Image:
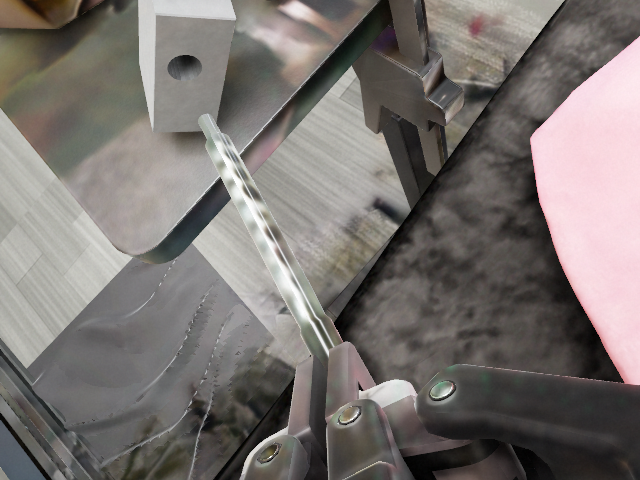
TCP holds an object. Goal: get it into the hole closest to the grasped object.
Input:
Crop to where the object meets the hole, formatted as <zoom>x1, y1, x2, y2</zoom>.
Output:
<zoom>100, 40, 280, 220</zoom>
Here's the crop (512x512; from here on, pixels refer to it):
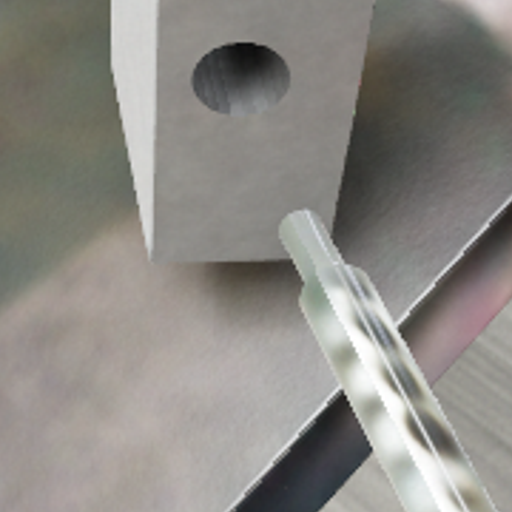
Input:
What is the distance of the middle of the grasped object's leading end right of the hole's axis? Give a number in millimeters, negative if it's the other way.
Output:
3
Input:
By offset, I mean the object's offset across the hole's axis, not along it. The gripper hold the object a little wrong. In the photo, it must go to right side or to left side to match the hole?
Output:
Left side
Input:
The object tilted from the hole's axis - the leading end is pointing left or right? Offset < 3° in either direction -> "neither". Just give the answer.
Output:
left
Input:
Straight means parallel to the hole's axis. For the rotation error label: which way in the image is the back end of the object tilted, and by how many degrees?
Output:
Right, 11°
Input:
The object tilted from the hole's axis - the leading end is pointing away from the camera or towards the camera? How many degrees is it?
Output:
3° away
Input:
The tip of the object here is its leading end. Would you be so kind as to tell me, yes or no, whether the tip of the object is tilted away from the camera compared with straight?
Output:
Yes
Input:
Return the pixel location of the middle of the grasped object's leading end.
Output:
(299, 226)
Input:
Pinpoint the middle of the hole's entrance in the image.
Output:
(241, 80)
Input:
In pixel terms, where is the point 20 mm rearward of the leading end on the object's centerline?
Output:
(354, 330)
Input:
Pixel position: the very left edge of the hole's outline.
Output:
(192, 88)
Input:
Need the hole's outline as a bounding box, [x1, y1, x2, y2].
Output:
[191, 42, 290, 115]
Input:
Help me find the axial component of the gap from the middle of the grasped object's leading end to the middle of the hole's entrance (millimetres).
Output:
28
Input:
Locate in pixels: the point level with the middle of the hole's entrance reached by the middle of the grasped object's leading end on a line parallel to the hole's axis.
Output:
(261, 75)
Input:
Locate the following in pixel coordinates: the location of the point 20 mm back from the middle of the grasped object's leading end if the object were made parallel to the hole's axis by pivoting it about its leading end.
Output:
(328, 343)
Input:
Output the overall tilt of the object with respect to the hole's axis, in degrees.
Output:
11
